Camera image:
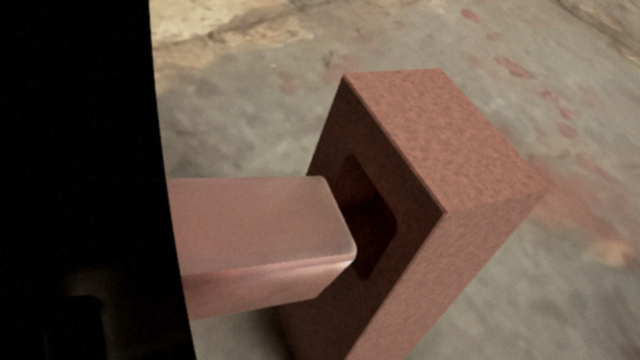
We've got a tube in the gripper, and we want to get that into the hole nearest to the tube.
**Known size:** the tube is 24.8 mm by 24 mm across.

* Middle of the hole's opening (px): [356, 218]
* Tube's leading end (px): [316, 237]
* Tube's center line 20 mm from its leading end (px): [247, 244]
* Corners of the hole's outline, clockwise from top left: [349, 148], [401, 224], [363, 286], [321, 213]
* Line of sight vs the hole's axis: 57.8 degrees
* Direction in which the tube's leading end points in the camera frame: [0.81, -0.02, 0.59]
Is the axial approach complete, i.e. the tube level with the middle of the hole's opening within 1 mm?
No
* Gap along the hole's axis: 14 mm
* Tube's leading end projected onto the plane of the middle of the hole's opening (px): [362, 227]
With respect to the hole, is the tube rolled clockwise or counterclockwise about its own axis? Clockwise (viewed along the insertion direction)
Clockwise
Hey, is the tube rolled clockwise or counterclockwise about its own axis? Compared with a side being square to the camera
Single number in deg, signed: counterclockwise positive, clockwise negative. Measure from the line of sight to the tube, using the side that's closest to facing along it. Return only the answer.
28.2
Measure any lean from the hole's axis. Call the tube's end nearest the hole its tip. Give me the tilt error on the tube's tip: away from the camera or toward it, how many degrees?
Away from the camera, 8.0°
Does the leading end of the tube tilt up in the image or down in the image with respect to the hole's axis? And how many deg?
5.7 degrees down
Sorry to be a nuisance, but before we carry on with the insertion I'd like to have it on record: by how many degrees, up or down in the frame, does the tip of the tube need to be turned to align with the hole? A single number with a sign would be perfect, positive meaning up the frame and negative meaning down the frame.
+5.7°
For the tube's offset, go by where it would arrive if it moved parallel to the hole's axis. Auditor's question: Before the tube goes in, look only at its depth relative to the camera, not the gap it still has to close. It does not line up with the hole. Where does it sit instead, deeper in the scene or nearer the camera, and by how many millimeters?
Nearer the camera, 2 mm
